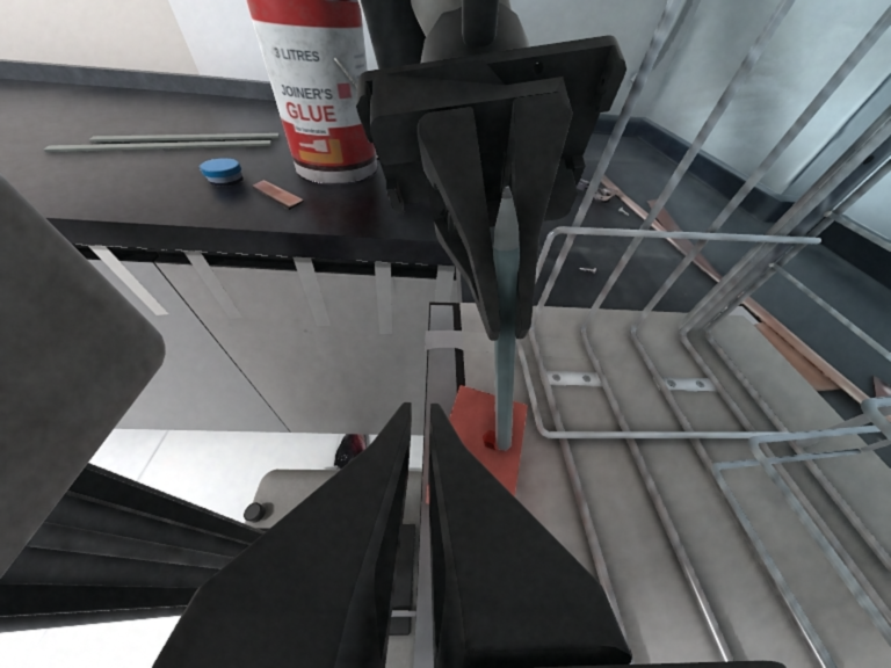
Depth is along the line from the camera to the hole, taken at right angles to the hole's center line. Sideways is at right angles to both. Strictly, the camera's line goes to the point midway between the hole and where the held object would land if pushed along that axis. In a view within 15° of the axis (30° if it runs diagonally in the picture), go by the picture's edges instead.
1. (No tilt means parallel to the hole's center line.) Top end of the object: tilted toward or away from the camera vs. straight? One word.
away
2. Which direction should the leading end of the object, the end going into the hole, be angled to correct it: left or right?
left
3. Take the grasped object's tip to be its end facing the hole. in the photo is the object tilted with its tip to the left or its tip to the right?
right
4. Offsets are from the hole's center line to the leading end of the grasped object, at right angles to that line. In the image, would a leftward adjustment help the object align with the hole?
Yes
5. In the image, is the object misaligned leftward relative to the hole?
No
